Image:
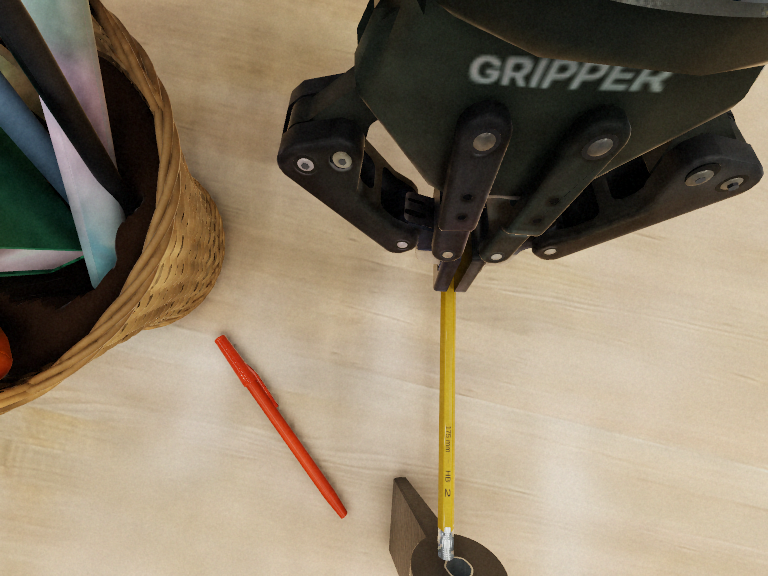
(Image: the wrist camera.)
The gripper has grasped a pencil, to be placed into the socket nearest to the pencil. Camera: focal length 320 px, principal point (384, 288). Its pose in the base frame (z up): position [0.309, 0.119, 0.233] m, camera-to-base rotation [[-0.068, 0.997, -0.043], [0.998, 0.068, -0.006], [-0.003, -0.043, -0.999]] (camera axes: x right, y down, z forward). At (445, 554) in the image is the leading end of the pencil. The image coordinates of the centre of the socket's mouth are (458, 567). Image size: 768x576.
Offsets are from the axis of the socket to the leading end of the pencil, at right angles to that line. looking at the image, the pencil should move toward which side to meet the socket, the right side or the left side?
the right side

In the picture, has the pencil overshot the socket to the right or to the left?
It has overshot to the left.

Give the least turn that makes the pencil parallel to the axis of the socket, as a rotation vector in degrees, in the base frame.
[0, 5, -2]

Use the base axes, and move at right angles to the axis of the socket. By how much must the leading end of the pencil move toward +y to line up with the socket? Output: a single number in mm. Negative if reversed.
6.2

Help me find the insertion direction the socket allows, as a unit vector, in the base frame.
[1.00, 0.00, 0.00]

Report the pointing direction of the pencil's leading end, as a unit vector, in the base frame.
[1.00, 0.03, 0.08]

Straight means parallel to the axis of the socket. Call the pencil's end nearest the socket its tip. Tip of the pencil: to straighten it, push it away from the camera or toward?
Away

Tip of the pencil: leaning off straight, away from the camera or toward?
Toward

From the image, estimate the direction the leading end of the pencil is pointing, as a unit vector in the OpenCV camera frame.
[-0.03, 0.99, -0.13]

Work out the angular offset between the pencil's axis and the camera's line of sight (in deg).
58

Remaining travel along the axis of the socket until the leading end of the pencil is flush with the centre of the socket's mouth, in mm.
4.7 mm

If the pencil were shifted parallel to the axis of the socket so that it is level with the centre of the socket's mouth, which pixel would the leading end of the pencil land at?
(445, 565)

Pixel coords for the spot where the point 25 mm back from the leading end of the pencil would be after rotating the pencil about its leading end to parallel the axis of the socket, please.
(449, 501)

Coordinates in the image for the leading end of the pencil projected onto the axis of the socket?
(459, 557)
